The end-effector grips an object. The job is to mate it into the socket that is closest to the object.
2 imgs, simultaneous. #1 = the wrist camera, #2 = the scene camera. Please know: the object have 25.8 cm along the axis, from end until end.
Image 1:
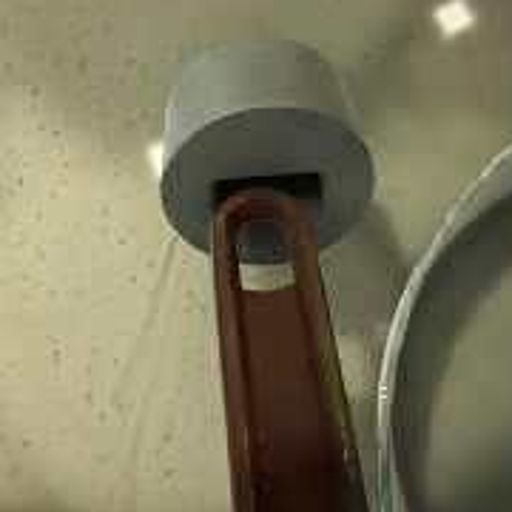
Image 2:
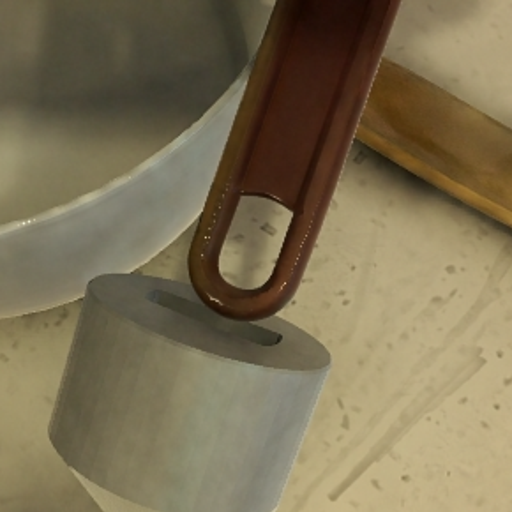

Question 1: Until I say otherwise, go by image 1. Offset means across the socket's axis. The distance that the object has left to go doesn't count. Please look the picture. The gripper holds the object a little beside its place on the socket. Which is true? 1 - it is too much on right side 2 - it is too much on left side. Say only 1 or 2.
2
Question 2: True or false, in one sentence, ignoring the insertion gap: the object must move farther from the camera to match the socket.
True, it must move farther from the camera.
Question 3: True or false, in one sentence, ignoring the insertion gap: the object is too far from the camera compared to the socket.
False, it is not too far from the camera.
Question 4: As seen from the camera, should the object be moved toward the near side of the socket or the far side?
far
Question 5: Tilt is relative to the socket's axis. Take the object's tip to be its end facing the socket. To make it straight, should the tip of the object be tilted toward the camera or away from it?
The tip should be tilted 14° away from the camera.
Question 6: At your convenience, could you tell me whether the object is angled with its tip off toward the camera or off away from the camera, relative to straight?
Toward
